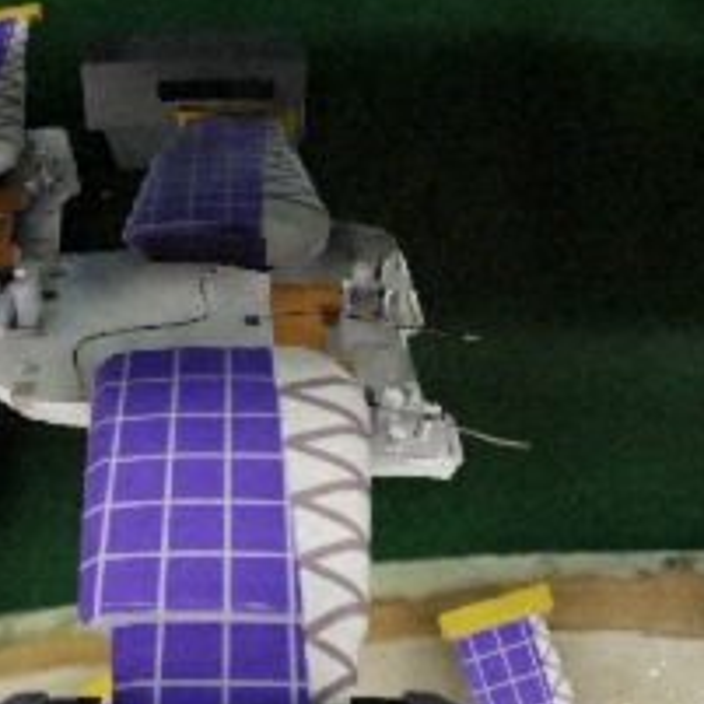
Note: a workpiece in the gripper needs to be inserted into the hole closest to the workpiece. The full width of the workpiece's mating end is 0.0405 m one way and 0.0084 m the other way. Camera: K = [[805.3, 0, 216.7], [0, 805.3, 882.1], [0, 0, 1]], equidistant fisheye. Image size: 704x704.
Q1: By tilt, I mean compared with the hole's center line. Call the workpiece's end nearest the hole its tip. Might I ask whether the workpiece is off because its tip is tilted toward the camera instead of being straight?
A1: No
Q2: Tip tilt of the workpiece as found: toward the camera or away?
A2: As found, the tip is tilted 8° away from the camera.
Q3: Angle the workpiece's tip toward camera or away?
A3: toward
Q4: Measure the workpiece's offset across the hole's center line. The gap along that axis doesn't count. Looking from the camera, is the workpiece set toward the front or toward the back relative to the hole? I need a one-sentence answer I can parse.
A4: It is set toward the back.
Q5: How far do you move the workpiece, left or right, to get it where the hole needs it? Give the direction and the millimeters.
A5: 4.6 mm left
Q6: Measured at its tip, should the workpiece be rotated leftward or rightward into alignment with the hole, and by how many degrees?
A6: Leftward, 3°
